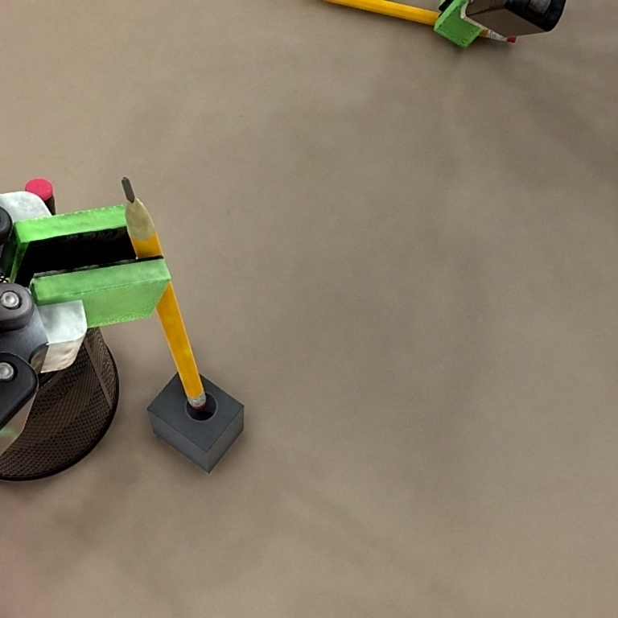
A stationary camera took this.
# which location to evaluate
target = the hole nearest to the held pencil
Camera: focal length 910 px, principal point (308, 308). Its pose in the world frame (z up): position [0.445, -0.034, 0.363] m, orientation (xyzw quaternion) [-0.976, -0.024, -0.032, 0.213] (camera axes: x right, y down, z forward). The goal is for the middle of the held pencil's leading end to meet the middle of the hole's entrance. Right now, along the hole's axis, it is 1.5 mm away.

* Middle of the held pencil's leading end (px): (198, 401)
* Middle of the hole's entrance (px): (201, 406)
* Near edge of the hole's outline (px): (203, 420)
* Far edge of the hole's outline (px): (199, 392)
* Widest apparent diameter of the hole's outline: 30 px
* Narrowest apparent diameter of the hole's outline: 28 px
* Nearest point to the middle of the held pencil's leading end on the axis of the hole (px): (201, 405)
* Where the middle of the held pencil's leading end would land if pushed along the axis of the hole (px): (198, 402)

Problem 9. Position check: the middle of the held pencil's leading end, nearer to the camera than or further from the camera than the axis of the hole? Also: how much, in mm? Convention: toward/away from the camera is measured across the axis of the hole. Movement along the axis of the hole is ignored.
Further, 1.9 mm

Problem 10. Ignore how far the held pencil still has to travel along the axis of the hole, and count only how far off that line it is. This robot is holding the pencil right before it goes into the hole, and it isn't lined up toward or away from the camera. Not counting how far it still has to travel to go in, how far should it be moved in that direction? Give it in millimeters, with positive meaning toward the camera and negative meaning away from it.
+1.9 mm

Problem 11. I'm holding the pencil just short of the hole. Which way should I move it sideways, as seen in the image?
Right.

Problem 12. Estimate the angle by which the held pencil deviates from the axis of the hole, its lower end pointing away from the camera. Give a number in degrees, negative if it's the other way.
1.3

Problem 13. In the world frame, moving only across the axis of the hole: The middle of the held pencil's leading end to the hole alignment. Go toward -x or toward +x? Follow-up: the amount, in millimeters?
+x, 1.5 mm

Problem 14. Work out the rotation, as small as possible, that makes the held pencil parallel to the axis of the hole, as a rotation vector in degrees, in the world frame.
[-2, 3, 0]

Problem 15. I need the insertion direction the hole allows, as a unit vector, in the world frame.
[0.00, 0.00, -1.00]

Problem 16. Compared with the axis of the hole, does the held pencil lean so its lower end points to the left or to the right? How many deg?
Right, 3.4°

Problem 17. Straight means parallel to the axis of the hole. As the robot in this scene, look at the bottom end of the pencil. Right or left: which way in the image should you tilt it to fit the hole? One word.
left

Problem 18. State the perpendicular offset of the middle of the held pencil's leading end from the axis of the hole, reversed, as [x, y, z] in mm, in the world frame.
[1.5, -1.6, 0.0]

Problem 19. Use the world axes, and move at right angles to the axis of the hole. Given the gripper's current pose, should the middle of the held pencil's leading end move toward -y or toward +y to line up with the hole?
-y
